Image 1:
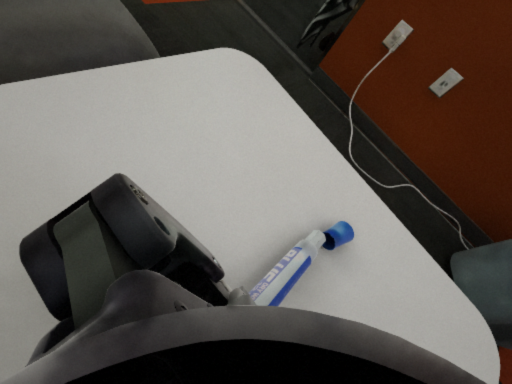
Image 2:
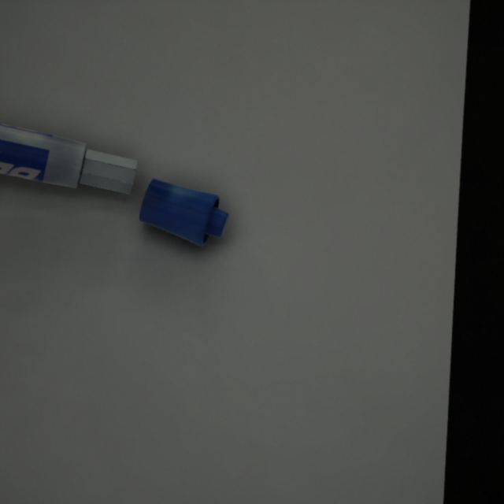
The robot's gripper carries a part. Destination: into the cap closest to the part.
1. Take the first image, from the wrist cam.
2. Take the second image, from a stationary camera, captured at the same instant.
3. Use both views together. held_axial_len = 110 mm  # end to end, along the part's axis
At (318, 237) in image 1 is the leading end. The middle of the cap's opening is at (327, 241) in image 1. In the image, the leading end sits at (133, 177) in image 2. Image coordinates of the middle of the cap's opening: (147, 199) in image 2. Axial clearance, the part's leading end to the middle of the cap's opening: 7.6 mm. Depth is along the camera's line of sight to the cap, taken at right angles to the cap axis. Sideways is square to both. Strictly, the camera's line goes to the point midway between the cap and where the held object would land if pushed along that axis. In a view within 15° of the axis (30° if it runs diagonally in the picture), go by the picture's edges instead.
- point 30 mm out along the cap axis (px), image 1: (301, 255)
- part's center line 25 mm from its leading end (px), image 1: (303, 253)
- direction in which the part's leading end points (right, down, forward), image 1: [0.59, -0.35, 0.73]
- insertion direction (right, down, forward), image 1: [0.78, -0.25, 0.57]
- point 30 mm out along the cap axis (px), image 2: (67, 173)
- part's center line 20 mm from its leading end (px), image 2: (77, 165)
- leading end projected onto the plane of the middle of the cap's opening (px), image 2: (153, 183)
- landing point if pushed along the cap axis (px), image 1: (324, 233)

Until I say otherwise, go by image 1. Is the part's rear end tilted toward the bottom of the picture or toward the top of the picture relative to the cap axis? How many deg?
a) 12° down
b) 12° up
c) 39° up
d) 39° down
a

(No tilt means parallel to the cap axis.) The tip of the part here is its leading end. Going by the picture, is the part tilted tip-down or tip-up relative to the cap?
tip-up

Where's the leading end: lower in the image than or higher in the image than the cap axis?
higher

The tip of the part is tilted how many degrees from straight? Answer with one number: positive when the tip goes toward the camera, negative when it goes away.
-9°

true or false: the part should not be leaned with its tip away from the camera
true

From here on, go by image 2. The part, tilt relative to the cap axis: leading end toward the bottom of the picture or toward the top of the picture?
up

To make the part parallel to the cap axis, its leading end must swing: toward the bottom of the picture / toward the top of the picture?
down
